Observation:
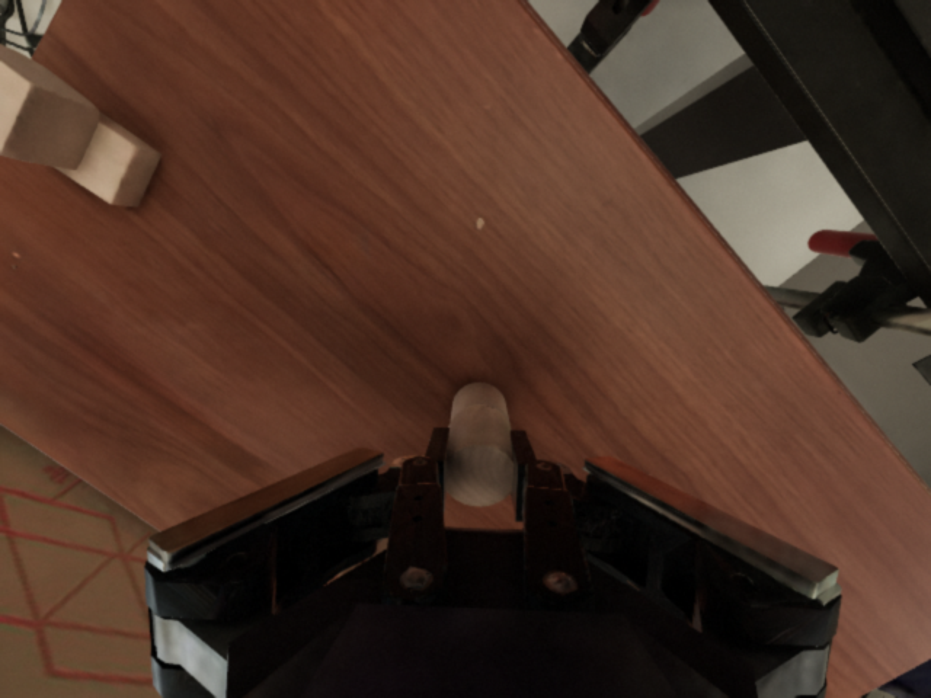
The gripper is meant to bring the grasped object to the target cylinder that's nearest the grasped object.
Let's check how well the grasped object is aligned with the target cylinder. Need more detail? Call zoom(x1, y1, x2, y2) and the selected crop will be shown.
zoom(410, 380, 560, 530)
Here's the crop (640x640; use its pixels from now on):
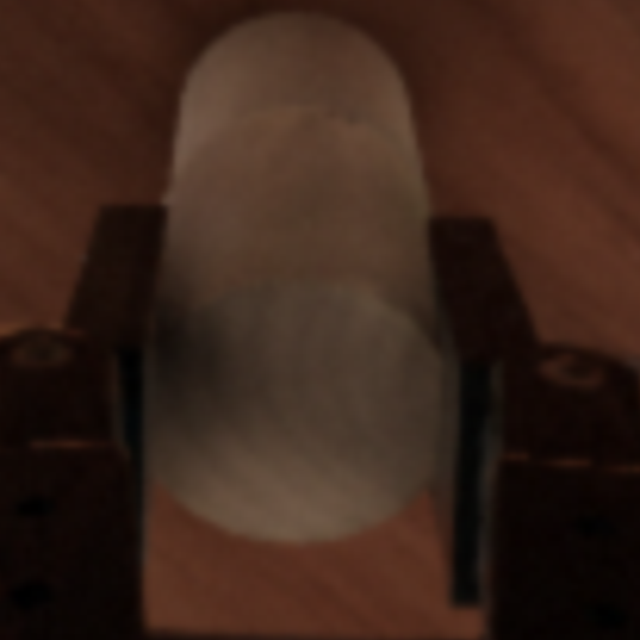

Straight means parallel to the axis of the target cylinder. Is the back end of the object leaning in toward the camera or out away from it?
away

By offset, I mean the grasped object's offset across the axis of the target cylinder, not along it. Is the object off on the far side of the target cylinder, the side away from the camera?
No

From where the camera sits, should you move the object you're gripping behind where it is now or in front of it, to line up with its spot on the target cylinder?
Behind

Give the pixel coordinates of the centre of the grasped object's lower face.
(296, 229)

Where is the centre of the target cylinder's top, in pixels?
(299, 231)

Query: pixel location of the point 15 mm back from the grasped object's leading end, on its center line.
(297, 313)

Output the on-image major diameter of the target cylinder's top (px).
266 px

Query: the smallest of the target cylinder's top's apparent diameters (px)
238 px

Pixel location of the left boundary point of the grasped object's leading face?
(161, 232)

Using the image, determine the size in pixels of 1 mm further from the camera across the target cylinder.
8.3

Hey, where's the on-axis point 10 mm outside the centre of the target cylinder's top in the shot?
(301, 279)

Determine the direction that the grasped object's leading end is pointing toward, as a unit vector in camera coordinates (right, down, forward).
[0.03, -0.34, 0.94]

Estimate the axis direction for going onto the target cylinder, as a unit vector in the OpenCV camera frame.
[0.02, -0.28, 0.96]

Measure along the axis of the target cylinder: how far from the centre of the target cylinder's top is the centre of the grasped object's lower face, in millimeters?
4.3 mm

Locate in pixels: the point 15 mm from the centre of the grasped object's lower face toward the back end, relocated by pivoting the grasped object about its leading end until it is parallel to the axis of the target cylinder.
(299, 305)

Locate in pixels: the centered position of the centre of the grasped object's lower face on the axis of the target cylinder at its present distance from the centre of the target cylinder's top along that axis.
(299, 251)

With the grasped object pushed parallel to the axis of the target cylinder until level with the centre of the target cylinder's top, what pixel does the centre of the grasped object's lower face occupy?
(295, 209)
